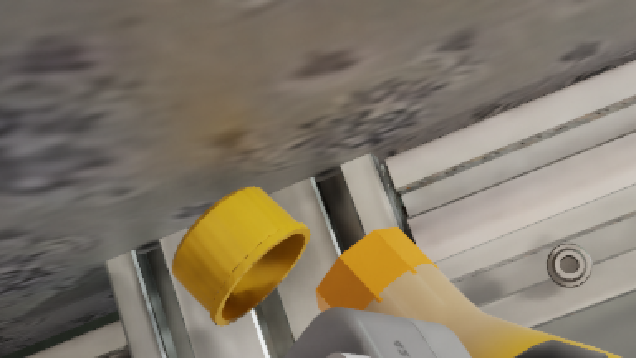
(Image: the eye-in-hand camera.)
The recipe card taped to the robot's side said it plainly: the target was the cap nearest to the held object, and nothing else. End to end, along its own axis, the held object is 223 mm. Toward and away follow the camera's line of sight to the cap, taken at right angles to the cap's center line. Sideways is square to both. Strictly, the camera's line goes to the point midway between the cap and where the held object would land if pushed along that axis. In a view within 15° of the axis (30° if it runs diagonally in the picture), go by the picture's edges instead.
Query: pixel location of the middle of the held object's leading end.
x=357, y=267
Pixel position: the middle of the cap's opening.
x=264, y=276
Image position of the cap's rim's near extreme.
x=250, y=267
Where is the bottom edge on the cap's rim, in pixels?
x=223, y=319
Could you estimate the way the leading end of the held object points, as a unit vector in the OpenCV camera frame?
[-0.64, -0.64, 0.43]
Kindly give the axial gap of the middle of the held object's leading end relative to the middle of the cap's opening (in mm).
16.8 mm
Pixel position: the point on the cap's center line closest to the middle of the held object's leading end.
x=312, y=323
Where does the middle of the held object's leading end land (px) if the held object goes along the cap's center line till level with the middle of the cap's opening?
x=308, y=221
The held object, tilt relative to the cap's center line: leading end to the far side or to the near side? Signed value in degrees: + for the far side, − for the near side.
9
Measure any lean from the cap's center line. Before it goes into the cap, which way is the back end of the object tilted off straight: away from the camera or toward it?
The back end is tilted 9° toward the camera.
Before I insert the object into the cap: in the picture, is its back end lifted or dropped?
Dropped
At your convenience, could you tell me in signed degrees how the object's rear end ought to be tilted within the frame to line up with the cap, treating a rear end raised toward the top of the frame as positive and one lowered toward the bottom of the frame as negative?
+5°
